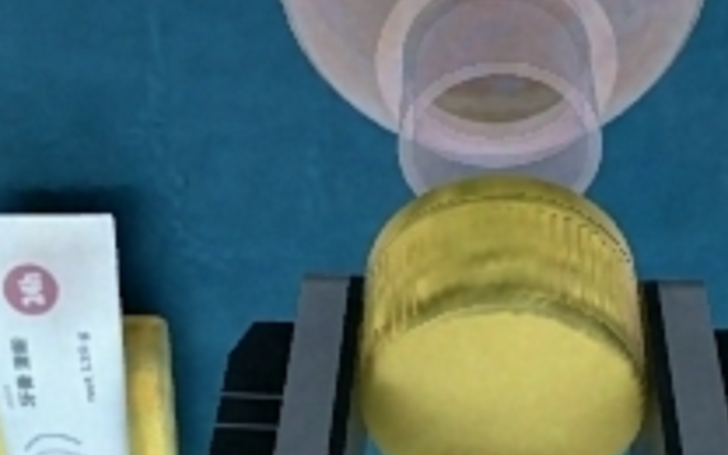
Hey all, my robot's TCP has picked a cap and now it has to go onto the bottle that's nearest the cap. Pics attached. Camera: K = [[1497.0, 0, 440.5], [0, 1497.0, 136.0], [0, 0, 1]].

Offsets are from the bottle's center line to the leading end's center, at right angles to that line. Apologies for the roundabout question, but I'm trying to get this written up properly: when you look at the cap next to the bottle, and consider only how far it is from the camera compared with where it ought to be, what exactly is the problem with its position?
It's too far from the camera
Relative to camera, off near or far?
Far
